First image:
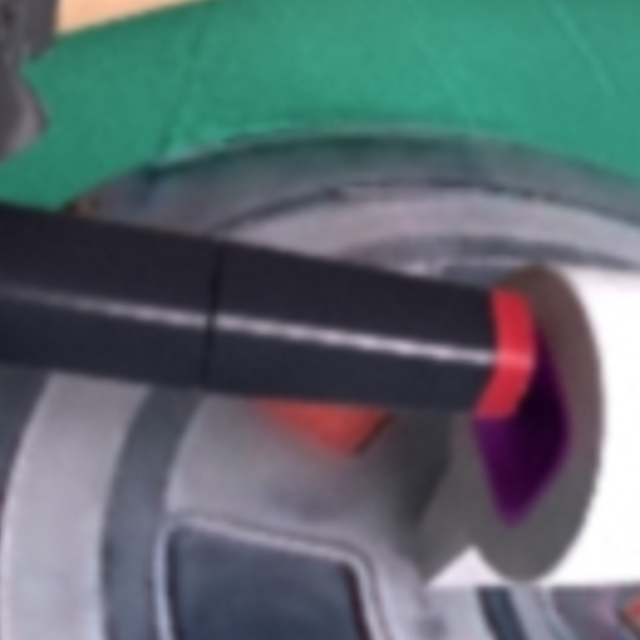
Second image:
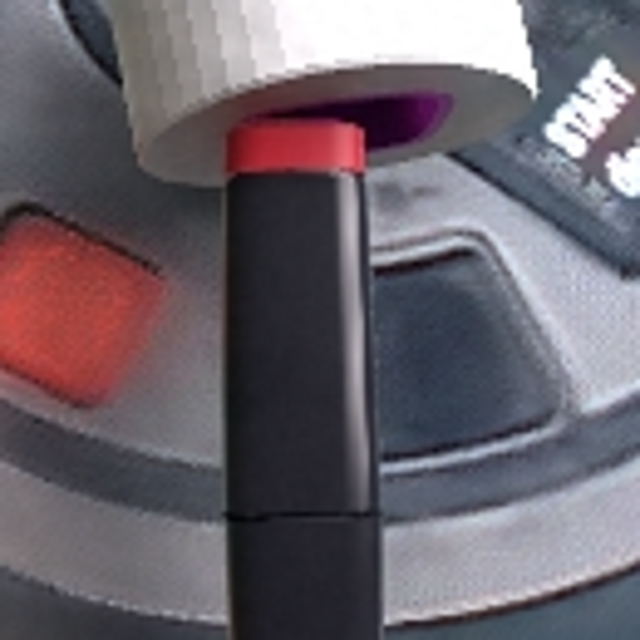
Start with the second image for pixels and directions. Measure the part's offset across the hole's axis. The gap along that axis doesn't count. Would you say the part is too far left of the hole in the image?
Yes

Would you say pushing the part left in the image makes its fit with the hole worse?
Yes

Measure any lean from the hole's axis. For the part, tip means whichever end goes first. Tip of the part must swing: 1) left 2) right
1

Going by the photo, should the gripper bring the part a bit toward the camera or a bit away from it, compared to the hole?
A bit away from the camera, 7 mm.

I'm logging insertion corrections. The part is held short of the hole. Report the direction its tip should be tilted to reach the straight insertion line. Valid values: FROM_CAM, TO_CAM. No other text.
FROM_CAM

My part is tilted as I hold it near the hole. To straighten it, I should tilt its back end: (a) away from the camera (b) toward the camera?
b
